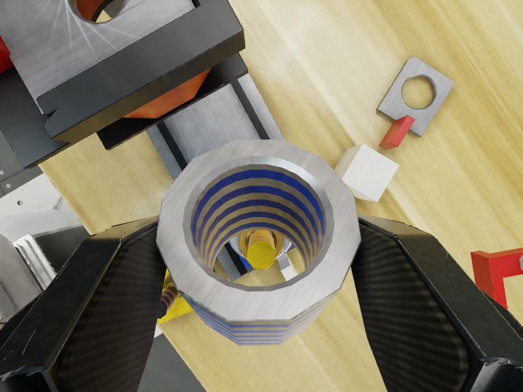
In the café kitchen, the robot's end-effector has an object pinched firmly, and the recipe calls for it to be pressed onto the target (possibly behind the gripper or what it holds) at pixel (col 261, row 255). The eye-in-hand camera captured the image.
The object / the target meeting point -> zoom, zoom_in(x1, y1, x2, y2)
zoom_in(160, 172, 380, 392)
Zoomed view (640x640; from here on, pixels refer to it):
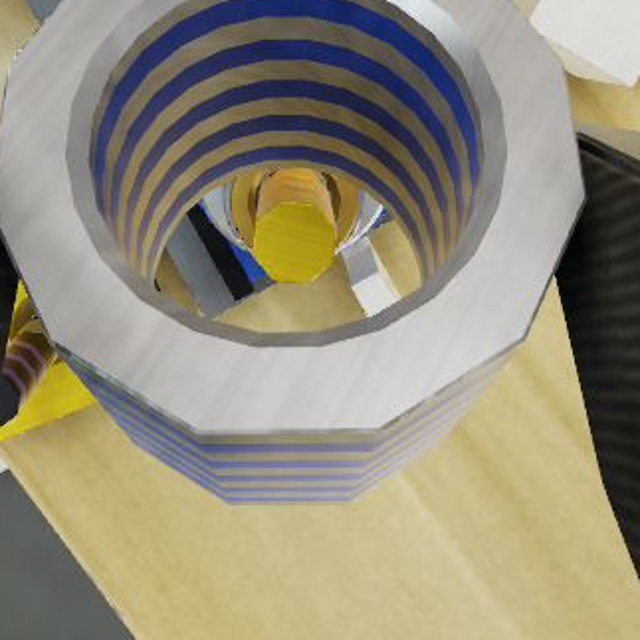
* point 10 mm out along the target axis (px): [294, 261]

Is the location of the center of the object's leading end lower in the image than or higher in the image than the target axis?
lower
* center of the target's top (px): [294, 243]

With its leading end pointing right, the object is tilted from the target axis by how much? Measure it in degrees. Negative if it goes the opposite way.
-0.1
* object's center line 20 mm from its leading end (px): [287, 234]
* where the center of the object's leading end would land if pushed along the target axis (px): [288, 256]

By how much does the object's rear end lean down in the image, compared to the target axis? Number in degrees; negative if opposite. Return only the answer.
-33.2

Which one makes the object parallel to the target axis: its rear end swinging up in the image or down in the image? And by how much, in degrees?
33.2° down
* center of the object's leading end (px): [287, 294]
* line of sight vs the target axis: 13.2°
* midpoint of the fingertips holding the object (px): [285, 142]
